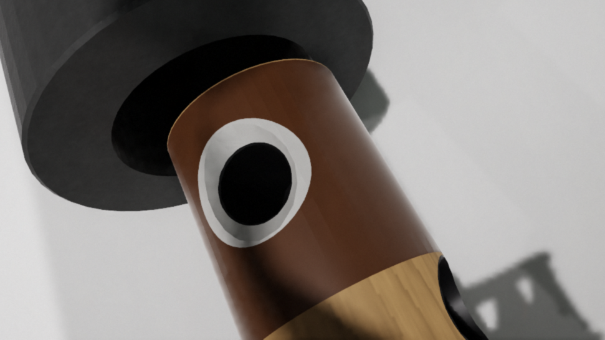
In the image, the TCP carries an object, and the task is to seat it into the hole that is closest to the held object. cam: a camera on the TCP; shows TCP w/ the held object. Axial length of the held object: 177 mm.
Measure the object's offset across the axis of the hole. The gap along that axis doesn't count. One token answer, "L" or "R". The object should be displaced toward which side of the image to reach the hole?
L
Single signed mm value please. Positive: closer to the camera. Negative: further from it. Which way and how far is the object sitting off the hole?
-2.1
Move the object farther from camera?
No
